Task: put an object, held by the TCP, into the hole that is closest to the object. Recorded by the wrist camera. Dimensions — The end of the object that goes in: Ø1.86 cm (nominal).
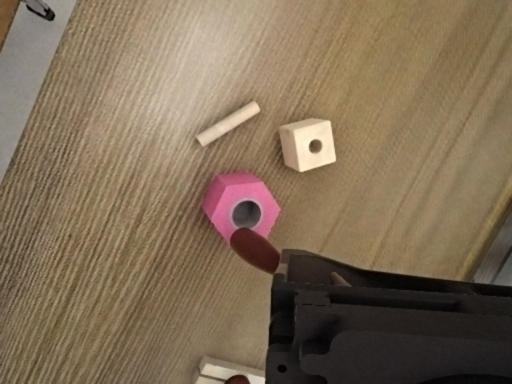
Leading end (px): (241, 239)
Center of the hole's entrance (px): (246, 214)
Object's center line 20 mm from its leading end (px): (256, 251)
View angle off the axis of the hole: 24°
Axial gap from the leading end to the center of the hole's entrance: 12.8 mm
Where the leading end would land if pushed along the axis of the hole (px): (236, 232)
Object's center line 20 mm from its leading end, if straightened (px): (250, 252)
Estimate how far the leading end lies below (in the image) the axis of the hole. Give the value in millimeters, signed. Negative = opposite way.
11.8
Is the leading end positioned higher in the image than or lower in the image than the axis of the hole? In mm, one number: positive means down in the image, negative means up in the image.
11.8
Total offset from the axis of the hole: 13.9 mm
